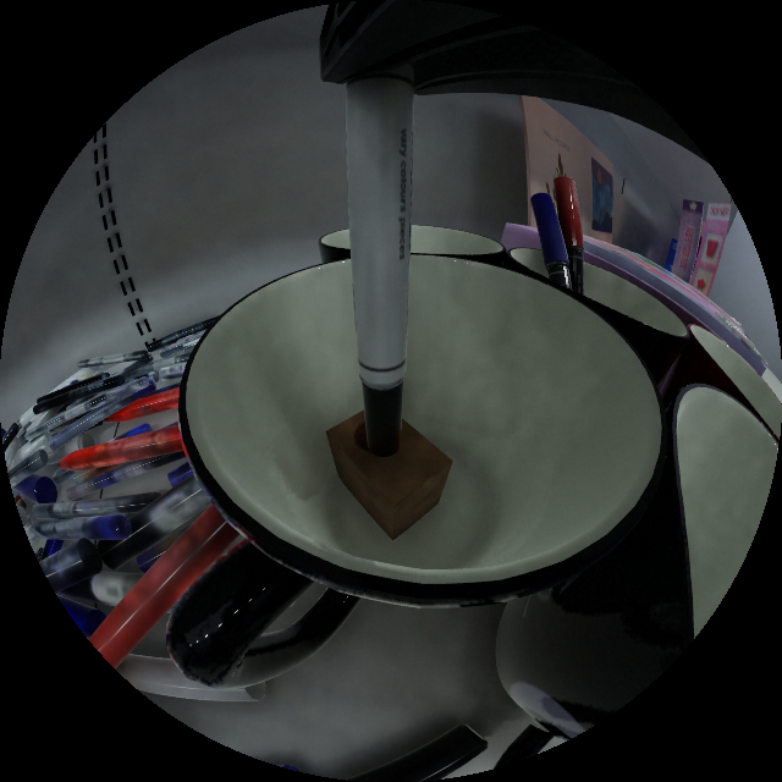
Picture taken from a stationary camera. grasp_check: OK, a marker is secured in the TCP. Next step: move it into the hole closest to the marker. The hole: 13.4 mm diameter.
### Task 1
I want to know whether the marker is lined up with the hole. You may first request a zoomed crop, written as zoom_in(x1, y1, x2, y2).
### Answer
zoom_in(280, 360, 470, 550)
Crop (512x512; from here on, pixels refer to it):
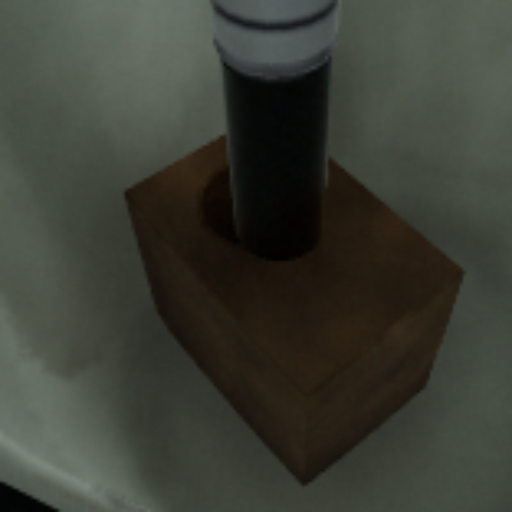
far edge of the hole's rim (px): [254, 160]
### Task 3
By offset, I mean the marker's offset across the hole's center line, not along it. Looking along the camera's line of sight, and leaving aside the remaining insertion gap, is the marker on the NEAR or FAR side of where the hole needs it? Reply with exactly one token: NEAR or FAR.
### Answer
NEAR
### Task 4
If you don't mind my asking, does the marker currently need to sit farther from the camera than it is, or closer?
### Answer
farther
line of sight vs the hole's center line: 39°
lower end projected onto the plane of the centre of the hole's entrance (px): [280, 241]
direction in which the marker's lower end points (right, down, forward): [0.00, 0.75, 0.67]
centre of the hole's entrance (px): [255, 201]
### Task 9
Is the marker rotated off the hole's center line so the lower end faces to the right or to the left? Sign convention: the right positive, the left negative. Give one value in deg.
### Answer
0
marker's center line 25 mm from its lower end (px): [276, 59]
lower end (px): [279, 227]
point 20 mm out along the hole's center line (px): [248, 79]
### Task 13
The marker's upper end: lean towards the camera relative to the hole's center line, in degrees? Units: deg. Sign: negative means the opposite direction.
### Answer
0
